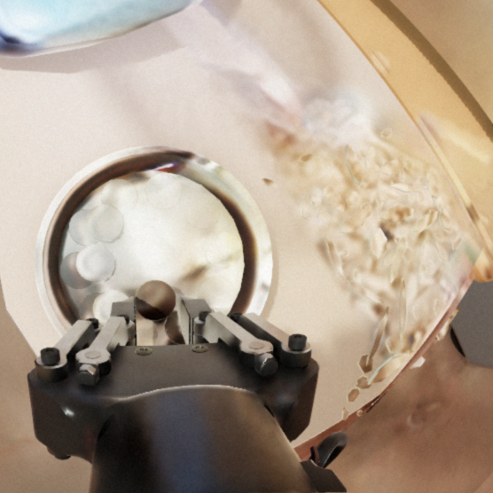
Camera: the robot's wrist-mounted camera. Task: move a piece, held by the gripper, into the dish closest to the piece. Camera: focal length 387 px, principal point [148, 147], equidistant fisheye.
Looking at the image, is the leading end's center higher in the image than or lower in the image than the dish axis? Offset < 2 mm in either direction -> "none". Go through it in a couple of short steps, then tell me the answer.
Leading end at [155, 300], dish at [153, 261]
Gap along the axis ≈ 3.5 mm
Pushed straight in, it lands at [155, 299]
Its miss has a component of 38.2 px toward the bottom of the picture
Scale that way ≈ 1.63 px/mm
Offset = 38.2 / 1.63 = 23.4 mm
Final answer: Lower

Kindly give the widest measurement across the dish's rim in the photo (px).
222 px

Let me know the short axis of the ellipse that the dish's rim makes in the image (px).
217 px

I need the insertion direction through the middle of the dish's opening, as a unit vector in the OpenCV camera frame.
[0.01, 0.32, 0.95]

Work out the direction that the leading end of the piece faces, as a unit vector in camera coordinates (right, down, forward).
[-0.04, 0.19, 0.98]

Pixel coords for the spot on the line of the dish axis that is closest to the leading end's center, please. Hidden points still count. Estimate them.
[153, 261]
